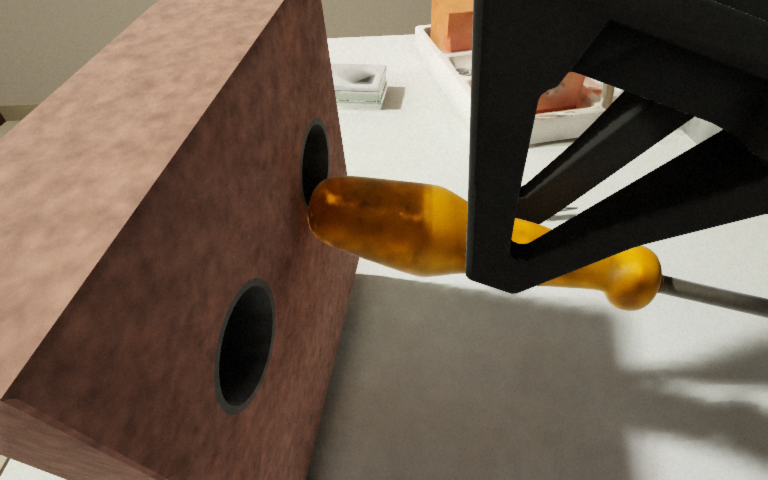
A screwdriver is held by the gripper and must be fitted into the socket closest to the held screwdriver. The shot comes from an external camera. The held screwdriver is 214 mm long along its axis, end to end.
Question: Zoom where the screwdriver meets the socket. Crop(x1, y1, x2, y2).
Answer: crop(230, 40, 510, 320)
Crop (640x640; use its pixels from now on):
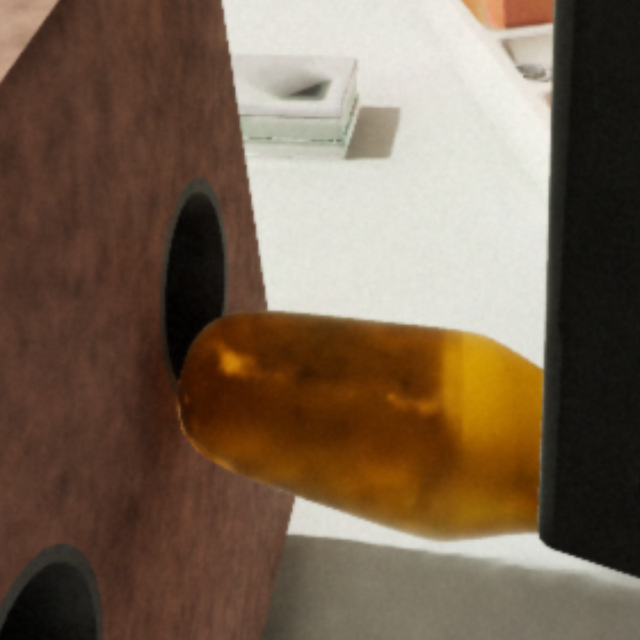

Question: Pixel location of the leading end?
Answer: (186, 376)

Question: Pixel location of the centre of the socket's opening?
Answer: (197, 293)

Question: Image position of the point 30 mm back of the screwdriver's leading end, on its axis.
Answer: (426, 430)

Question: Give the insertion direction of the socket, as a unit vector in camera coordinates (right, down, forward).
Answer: [-0.99, -0.09, 0.14]

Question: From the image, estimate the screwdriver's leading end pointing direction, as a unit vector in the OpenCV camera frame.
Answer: [-0.97, -0.22, 0.06]

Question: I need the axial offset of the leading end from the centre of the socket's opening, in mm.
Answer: 1.7 mm

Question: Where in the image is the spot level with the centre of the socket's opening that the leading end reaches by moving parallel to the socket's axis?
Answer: (173, 375)

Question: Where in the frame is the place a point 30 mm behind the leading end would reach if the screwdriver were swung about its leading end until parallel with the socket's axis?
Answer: (430, 396)

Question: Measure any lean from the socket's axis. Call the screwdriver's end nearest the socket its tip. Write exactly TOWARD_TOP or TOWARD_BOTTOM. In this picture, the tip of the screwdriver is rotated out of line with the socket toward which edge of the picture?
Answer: TOWARD_TOP

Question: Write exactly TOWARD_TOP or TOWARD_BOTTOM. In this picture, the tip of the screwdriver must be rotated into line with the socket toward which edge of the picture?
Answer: TOWARD_BOTTOM

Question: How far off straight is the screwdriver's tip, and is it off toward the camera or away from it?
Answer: 3°, toward the camera

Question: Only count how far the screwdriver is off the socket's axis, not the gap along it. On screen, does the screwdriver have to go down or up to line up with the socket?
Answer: Up

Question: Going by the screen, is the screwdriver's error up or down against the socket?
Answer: The error is down on the screen.

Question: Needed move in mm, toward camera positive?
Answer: -8.1 mm

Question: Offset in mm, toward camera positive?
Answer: 8.1 mm
